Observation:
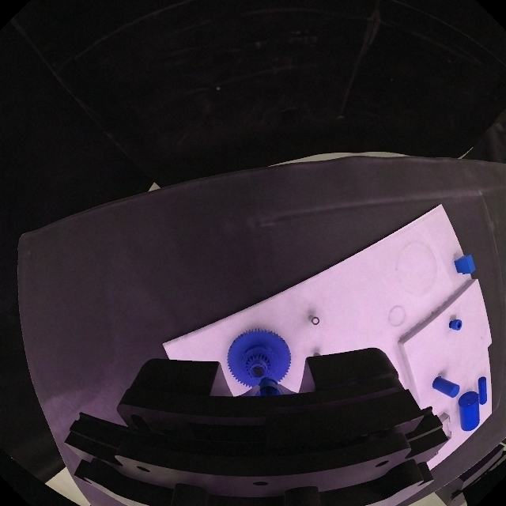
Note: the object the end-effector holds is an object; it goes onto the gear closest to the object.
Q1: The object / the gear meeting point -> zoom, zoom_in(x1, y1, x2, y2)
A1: zoom_in(220, 330, 320, 430)
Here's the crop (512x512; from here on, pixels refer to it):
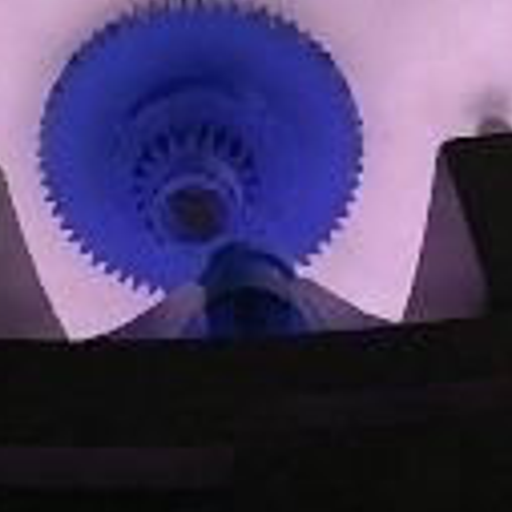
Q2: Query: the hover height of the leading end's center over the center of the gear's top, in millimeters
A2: 26.0
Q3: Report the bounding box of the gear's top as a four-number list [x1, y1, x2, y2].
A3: [147, 171, 240, 255]
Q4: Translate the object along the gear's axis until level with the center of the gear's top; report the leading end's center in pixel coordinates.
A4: (244, 221)
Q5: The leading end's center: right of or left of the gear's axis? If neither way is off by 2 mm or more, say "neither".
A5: right
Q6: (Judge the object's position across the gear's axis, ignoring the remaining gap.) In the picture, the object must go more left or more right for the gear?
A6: More left
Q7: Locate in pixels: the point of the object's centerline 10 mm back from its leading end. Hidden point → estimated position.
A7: (248, 314)
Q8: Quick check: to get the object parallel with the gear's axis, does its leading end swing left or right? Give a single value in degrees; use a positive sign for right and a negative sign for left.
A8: -1
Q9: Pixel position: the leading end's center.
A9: (247, 282)
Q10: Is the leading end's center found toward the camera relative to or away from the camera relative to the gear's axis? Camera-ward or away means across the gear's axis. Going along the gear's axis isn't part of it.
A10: away
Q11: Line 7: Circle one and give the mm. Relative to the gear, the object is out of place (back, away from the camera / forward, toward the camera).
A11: Back, away from the camera, 1.5 mm
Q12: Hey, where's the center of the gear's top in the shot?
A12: (193, 213)
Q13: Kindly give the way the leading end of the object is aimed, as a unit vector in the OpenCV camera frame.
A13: [0.06, 0.10, 0.99]
